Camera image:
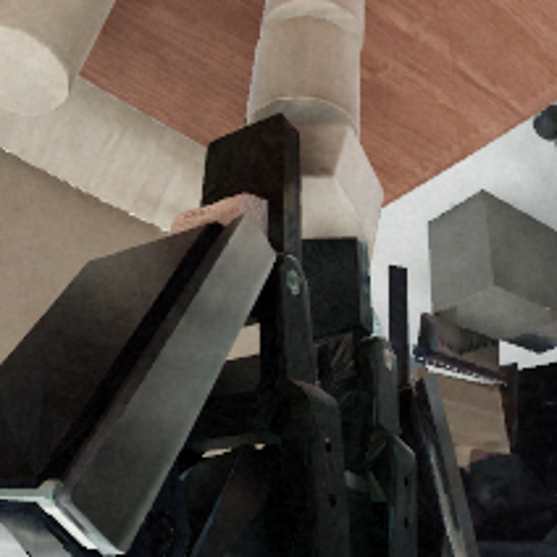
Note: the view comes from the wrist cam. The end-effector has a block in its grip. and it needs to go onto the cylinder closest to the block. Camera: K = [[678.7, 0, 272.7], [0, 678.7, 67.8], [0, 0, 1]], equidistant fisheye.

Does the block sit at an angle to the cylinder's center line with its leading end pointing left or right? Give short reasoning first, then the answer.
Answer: Leading end at (313, 159)
10 mm back along its center line: (302, 194)
If it were straight, that would be at (311, 192)
The difference has a component of 8.7 px left
At about 4.25 px/mm, that's 8.7 / 4.25 = 2.0 mm
Its rear end leans asin(2.0 / 10) = 12° that way, so its leading end points right
=> Right
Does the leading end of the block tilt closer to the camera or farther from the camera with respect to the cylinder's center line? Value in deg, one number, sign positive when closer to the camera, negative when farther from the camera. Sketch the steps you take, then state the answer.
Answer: If it were straight, the block would be seen about 52° from end-on
It's seen about 60° from end-on
Its rear end leans 60 - 52 = 8° farther from the camera, so its leading end points closer to the camera
=> 8
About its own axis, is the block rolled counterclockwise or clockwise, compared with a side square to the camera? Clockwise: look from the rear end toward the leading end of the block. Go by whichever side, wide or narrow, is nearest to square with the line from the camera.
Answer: Counterclockwise
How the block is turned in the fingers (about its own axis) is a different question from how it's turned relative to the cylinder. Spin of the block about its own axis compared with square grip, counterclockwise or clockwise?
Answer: Clockwise
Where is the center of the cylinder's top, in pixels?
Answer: (301, 137)
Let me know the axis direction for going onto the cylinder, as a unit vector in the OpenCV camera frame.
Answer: [0.08, -0.69, 0.72]
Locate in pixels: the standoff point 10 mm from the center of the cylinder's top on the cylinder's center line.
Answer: (299, 169)
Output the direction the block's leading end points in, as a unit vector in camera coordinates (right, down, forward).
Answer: [0.29, -0.75, 0.60]
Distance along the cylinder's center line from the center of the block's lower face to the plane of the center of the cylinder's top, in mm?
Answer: 6.2 mm
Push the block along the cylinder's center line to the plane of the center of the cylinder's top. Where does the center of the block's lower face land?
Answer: (314, 140)
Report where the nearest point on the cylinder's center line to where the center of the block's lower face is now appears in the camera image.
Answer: (300, 157)
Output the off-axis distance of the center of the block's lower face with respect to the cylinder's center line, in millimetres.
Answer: 3.3
